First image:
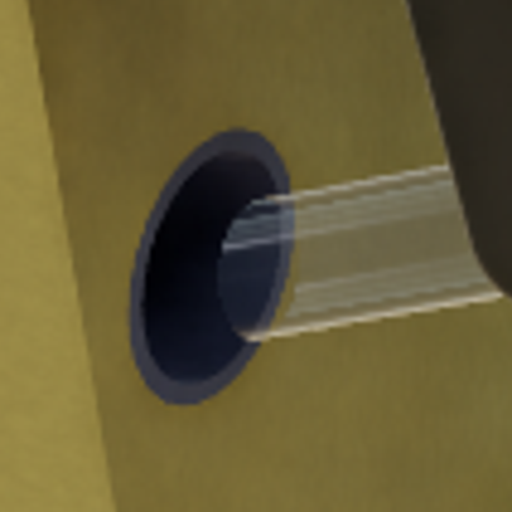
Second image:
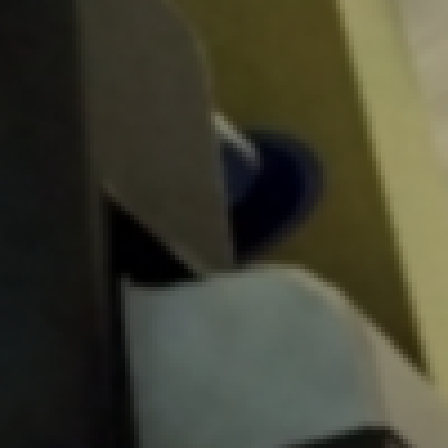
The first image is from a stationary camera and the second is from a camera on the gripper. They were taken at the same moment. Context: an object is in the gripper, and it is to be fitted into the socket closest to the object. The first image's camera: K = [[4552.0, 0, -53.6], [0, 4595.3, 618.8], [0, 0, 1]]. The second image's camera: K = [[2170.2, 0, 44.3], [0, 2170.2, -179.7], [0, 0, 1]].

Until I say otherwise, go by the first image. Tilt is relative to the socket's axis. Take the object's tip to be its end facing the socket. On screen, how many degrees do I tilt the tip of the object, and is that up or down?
15°, up

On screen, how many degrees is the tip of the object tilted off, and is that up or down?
15°, down

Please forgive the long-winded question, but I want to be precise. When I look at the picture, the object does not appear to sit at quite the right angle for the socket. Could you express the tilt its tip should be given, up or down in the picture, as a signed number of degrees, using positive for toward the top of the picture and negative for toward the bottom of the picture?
+15°
